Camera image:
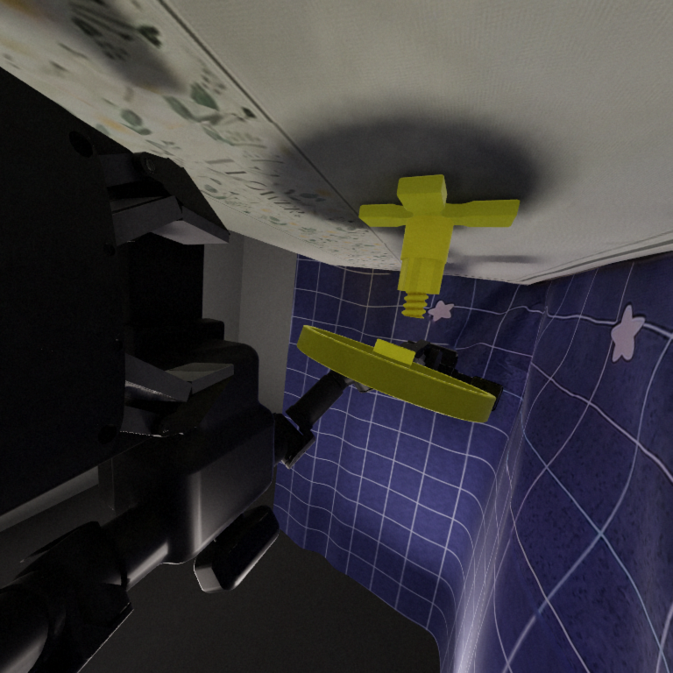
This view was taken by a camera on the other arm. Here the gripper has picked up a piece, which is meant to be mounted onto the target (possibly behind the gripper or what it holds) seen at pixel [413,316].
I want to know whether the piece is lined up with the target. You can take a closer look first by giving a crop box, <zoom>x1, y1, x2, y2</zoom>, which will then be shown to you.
<zoom>350, 280, 470, 400</zoom>
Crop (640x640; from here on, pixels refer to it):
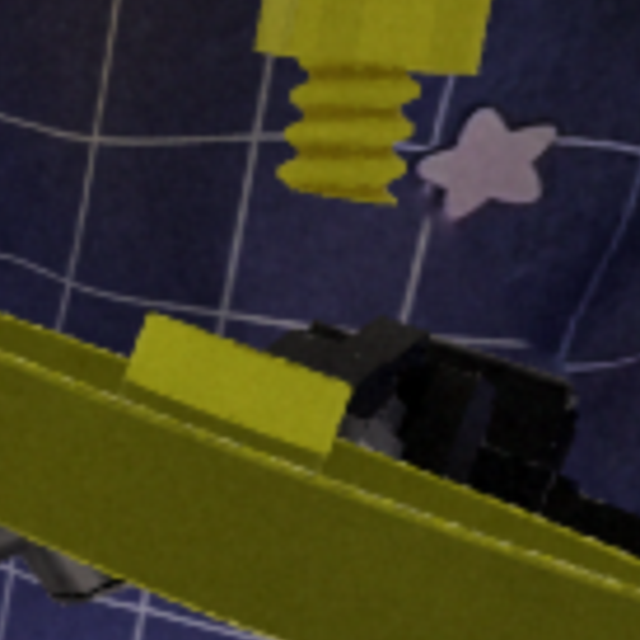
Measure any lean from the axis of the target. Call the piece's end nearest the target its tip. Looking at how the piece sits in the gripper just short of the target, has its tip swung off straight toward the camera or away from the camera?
Its tip has swung 11° away from the camera.
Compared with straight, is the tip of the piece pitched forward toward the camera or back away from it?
The tip is pitched back away from the camera.
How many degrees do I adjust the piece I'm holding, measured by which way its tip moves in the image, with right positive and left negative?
-10°
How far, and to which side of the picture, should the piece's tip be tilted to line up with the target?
10° to the left
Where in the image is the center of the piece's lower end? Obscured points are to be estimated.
x=249, y=348
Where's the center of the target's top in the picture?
x=341, y=194
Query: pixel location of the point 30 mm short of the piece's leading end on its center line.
x=195, y=492
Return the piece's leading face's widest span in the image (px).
218 px
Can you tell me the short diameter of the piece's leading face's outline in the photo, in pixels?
4 px
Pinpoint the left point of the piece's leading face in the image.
x=149, y=311
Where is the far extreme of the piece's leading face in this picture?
x=247, y=348
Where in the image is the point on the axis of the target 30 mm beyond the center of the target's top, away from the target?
x=312, y=354
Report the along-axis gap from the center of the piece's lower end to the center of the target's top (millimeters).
32.2 mm
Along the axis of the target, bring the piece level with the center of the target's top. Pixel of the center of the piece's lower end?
x=277, y=183
